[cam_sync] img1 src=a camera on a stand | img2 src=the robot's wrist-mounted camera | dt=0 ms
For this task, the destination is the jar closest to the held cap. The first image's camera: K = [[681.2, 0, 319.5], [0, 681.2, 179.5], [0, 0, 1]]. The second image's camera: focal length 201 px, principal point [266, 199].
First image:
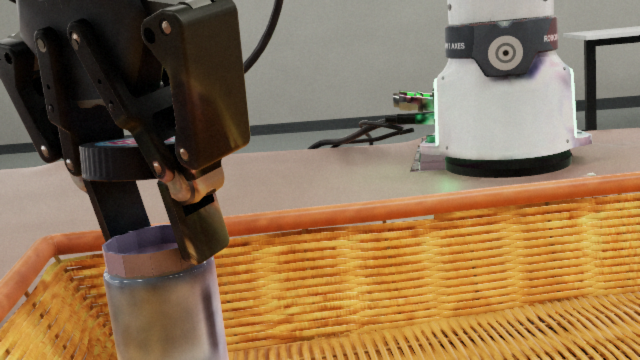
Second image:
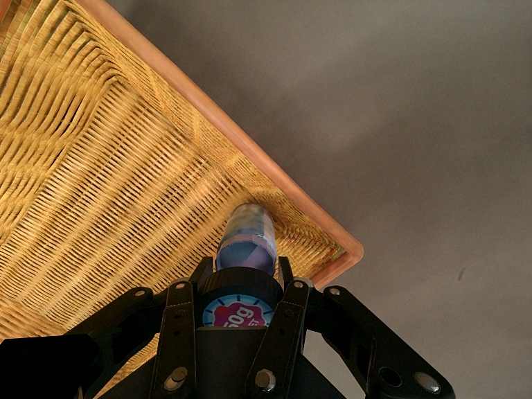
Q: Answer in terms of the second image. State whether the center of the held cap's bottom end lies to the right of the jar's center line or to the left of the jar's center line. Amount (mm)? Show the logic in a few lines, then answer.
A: Leading end at [241, 299], jar at [245, 267]
Gap along the axis ≈ 29.6 mm
Pushed straight on, it lands at [245, 267]
Its miss has a component of 0.5 px to the right
Scale that way ≈ 1.35 px/mm
Offset = 0.5 / 1.35 = 0.4 mm
Answer: 0.4 mm right
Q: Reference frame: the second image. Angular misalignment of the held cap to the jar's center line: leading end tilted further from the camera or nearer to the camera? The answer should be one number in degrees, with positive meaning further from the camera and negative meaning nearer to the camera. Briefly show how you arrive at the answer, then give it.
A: If it were straight, the held cap would be seen about 46° from end-on
It's seen about 50° from end-on
Its back end leans 50 - 46 = 4° further from the camera, so its leading end points nearer to the camera
Answer: -4
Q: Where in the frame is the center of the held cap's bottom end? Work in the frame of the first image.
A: [145, 172]
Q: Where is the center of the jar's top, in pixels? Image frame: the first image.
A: [154, 237]
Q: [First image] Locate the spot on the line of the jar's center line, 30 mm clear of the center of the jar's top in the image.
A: [144, 171]
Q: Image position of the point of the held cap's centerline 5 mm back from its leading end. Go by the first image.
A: [144, 160]
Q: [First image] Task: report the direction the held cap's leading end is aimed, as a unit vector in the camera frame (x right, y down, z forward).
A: [0.05, 0.99, 0.15]
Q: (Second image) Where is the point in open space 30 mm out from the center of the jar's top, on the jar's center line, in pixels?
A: [240, 299]
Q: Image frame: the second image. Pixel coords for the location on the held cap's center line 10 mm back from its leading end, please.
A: [239, 314]
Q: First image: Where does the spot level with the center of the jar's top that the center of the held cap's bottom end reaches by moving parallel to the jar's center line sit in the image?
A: [155, 237]
